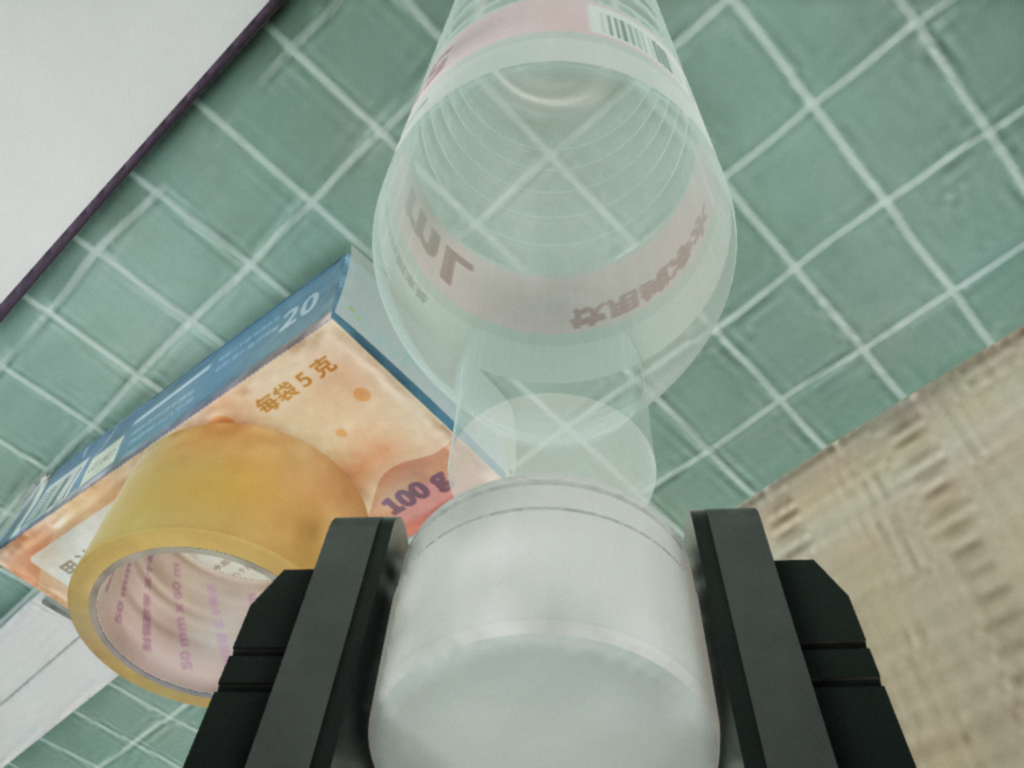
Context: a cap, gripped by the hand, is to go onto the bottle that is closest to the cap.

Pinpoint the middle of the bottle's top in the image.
[551, 477]

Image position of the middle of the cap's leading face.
[546, 589]

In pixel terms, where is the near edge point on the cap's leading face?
[547, 472]

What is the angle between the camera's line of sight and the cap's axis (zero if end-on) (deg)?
44°

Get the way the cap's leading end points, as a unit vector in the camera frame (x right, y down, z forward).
[0.05, -0.51, 0.86]

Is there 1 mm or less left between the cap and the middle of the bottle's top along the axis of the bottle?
no

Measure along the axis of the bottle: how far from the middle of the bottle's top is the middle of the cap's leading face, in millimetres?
20 mm

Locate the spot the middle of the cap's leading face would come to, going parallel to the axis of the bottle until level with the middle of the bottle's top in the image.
[547, 467]

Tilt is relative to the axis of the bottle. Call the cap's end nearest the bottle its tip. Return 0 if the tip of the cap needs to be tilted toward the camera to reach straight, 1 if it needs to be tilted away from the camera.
0

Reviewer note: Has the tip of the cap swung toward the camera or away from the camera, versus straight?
The tip has swung 5° away from the camera.

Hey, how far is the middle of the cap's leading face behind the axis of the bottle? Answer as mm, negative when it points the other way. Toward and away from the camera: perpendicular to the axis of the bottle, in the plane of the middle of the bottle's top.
-2

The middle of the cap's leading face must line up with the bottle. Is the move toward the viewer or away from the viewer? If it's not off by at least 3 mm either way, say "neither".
neither

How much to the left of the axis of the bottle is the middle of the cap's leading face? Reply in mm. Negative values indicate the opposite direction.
0

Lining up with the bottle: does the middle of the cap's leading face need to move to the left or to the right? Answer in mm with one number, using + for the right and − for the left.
0
